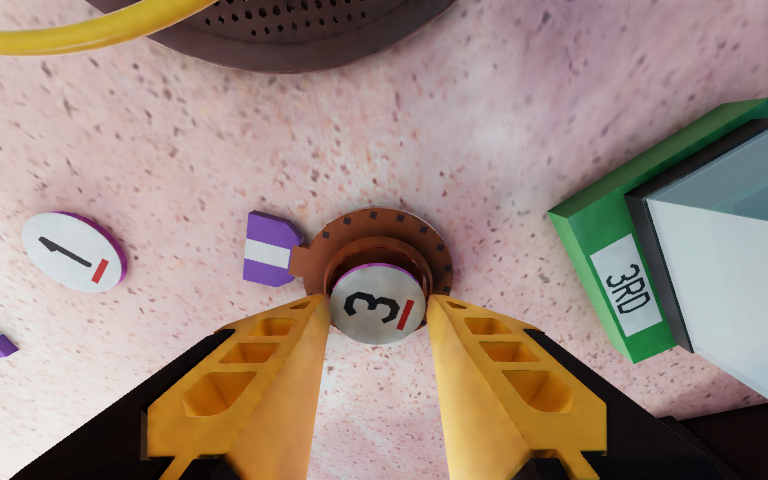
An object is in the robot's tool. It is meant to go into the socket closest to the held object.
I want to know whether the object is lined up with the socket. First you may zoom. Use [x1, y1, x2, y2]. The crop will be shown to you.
[300, 210, 470, 380]
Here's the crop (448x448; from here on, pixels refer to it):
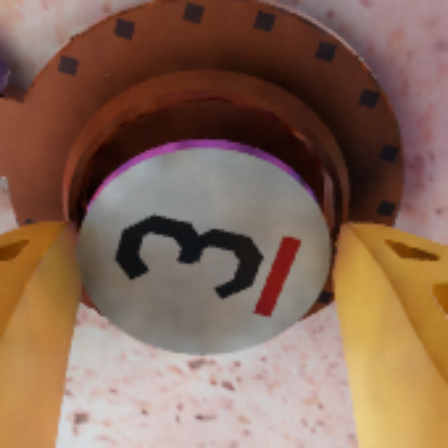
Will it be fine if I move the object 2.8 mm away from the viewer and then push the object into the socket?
No. That move goes the wrong way. Move the object 2.8 mm toward the viewer. Then guide it straight in.
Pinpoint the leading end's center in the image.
(204, 247)
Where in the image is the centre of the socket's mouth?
(206, 215)
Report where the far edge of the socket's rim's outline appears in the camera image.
(203, 314)
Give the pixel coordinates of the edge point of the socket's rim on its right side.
(332, 217)
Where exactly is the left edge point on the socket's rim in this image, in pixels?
(79, 212)
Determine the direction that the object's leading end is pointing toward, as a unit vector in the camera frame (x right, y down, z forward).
[-0.02, -0.37, 0.93]
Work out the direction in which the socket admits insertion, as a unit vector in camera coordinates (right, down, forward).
[-0.01, -0.37, 0.93]
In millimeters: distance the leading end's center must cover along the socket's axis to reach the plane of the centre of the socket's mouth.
4.9 mm
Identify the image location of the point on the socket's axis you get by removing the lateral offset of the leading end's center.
(205, 232)
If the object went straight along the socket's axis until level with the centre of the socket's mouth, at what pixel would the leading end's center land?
(205, 229)
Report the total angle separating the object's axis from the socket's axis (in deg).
1 degree
